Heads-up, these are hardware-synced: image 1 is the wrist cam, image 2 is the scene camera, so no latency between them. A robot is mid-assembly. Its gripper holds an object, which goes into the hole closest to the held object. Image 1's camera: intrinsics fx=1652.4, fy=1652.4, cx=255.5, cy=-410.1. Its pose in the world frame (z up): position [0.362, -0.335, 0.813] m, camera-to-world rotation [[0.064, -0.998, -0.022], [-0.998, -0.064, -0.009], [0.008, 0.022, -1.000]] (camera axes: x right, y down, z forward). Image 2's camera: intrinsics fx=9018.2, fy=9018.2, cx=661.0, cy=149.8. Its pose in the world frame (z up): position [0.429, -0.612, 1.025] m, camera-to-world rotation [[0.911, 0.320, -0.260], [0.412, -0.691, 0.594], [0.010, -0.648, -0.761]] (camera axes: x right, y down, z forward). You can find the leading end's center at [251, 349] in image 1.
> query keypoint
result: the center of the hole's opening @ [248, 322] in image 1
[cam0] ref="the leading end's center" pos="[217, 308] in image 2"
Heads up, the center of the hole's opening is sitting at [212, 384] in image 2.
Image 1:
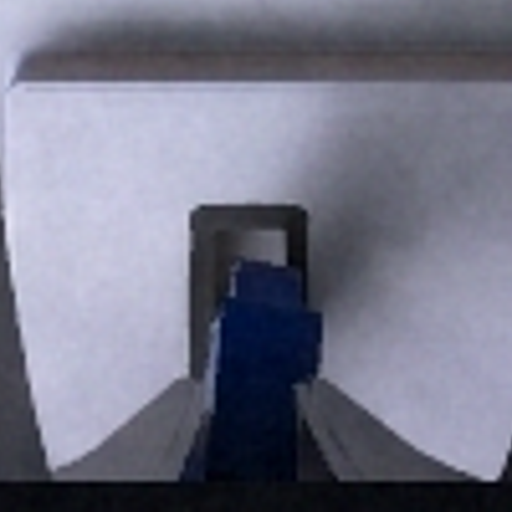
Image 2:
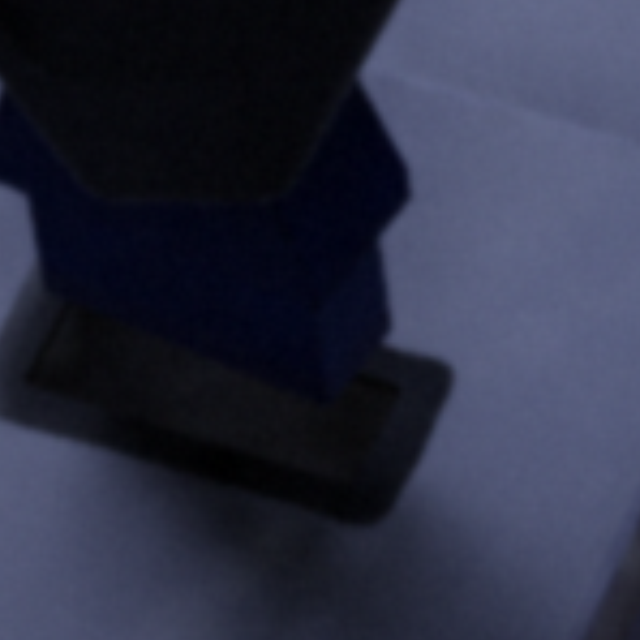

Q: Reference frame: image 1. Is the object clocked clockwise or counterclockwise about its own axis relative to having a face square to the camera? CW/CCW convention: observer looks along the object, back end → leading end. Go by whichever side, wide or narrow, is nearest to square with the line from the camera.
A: Clockwise
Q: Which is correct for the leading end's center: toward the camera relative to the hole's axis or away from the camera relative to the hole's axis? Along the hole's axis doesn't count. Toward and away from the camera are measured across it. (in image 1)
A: Toward
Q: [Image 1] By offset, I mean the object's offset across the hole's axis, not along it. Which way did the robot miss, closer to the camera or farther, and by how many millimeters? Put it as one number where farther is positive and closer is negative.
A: -0.6 mm
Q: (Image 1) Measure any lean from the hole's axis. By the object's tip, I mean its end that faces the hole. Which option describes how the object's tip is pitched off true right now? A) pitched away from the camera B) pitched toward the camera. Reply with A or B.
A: B
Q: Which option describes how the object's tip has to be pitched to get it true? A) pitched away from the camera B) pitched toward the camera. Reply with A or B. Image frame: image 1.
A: A
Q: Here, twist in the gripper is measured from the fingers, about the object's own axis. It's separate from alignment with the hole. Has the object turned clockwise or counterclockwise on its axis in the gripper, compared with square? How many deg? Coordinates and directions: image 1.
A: Clockwise, 10°
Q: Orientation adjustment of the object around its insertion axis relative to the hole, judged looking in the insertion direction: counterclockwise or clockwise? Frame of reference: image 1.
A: counterclockwise
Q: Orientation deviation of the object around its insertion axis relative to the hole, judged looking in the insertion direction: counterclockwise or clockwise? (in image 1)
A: clockwise
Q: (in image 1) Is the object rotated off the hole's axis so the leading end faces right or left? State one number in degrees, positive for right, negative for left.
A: +1
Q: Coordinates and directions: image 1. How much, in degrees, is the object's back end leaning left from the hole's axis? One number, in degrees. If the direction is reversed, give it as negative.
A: +1
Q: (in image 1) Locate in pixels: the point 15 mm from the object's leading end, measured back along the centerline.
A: [250, 446]
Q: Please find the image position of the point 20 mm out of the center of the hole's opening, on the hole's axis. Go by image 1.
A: [249, 425]
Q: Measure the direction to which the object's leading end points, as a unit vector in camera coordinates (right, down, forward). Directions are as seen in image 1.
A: [0.00, -0.12, 0.99]
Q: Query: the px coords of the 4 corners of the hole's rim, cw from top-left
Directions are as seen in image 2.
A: [75, 284], [404, 386], [351, 487], [19, 383]
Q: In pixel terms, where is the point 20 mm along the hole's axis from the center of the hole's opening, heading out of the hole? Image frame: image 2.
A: [201, 145]
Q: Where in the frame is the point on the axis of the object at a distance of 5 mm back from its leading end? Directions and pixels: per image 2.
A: [207, 245]
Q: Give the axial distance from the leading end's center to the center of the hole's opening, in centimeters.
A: 0.71 cm
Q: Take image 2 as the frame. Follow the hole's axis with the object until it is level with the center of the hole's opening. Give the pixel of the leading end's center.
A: [221, 392]
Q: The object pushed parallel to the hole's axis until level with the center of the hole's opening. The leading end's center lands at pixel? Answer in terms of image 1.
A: [251, 316]
